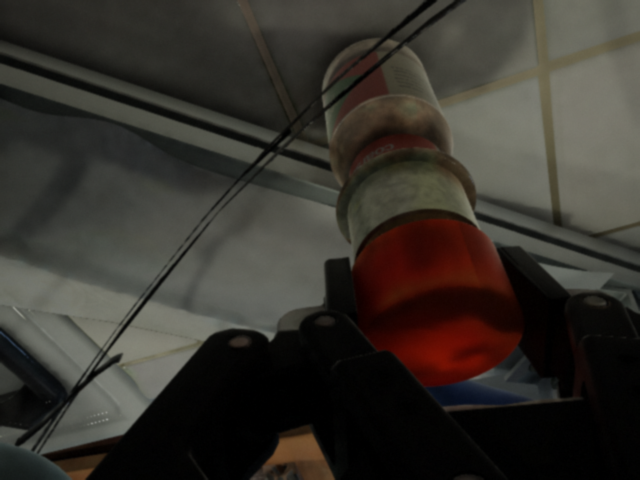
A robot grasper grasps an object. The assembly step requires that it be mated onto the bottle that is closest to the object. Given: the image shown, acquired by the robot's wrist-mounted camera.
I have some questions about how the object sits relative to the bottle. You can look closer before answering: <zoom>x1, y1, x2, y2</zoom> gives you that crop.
<zoom>310, 150, 570, 410</zoom>
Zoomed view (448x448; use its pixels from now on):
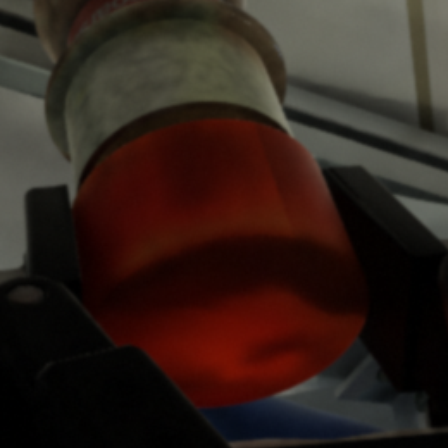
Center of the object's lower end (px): x=195, y=213
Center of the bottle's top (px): x=189, y=190
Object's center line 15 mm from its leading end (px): x=214, y=282
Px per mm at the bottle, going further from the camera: 4.2
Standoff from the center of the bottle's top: 2 mm
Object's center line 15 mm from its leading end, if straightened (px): x=213, y=280
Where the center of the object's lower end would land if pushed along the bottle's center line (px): x=193, y=204
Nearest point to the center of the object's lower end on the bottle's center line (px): x=191, y=199
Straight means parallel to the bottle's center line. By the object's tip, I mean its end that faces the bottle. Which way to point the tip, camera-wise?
Away from the camera.
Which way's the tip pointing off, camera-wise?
Toward the camera.
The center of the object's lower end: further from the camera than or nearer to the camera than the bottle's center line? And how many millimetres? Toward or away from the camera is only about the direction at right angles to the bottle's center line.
Further, 4 mm
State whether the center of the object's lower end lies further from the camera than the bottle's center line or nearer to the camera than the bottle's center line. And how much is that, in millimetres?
Further, 4 mm
